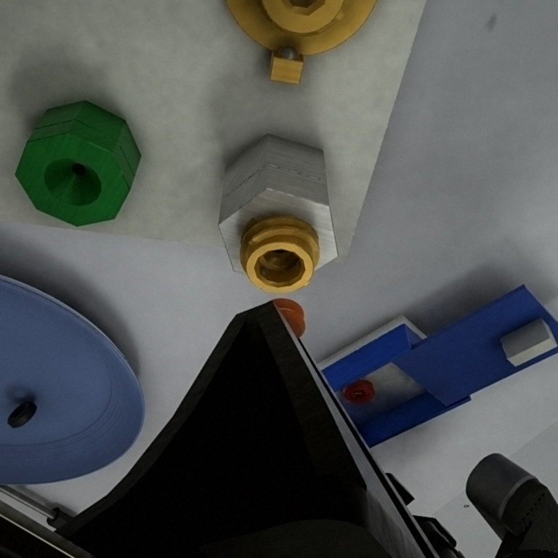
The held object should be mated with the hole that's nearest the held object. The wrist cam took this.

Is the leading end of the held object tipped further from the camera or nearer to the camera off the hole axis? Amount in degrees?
further, 1.4°
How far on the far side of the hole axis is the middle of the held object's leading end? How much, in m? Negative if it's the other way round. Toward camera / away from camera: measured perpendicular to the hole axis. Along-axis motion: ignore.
-0.0050
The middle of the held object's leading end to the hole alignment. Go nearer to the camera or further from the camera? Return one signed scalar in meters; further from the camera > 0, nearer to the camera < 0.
+0.0050
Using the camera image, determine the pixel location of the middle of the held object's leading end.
(280, 312)
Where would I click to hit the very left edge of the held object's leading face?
(256, 313)
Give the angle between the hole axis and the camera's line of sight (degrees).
41.1°
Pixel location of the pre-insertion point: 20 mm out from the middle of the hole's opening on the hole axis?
(280, 317)
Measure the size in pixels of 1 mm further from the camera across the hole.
2.6
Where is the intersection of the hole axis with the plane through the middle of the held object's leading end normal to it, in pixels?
(280, 325)
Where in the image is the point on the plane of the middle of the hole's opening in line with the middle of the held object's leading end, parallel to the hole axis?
(279, 255)
